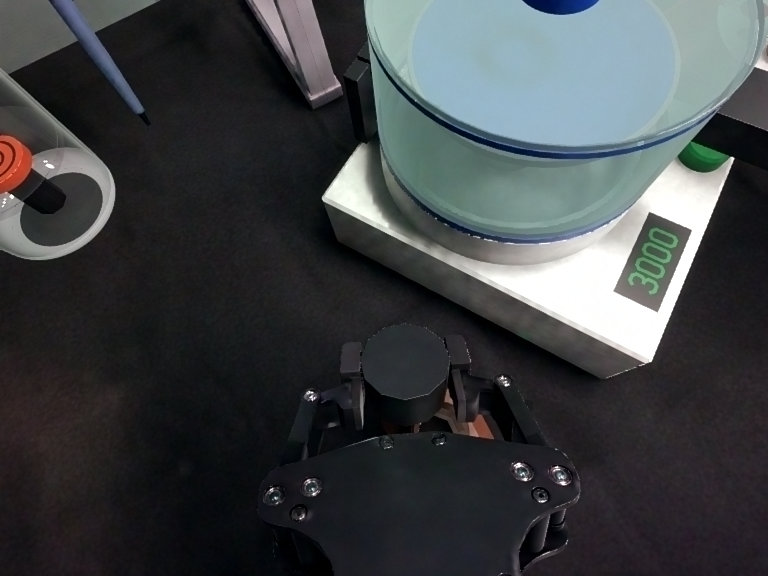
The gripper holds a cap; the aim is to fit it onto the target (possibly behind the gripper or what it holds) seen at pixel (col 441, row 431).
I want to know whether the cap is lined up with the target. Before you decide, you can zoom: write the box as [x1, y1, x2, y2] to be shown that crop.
[290, 300, 510, 520]
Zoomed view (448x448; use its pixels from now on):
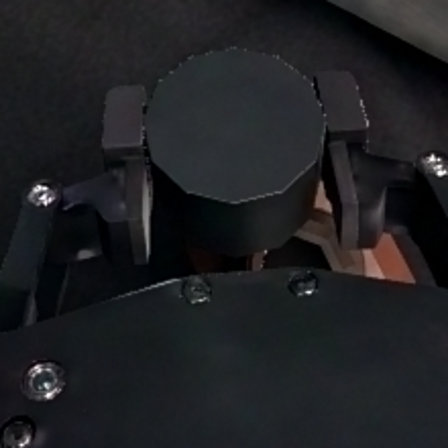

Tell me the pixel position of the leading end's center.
[235, 178]

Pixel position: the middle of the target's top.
[307, 266]

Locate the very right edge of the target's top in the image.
[366, 266]

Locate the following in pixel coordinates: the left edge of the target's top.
[249, 267]

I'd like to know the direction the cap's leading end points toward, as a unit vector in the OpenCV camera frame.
[0.05, 0.67, 0.74]

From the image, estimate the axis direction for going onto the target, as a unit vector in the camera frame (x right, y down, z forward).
[0.06, 0.34, 0.94]

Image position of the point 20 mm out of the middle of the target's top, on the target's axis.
[313, 263]

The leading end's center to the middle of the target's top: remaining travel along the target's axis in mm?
Can't tell exactly when looking along the axis: probably 8 to 30 mm. A look from the side would help.

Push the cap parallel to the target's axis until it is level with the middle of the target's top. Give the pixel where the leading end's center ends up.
[236, 185]

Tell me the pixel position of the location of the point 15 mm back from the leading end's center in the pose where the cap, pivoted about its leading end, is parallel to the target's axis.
[234, 168]

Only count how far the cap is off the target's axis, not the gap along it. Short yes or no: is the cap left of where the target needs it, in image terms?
Yes

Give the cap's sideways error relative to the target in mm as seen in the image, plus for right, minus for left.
-14.9 mm

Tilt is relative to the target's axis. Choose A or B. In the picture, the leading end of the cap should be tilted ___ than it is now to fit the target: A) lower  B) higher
B

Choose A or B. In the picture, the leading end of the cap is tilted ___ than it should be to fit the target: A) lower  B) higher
A

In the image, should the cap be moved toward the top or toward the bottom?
Bottom

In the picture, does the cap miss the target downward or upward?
It misses upward in the picture.

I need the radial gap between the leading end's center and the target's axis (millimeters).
22.7 mm
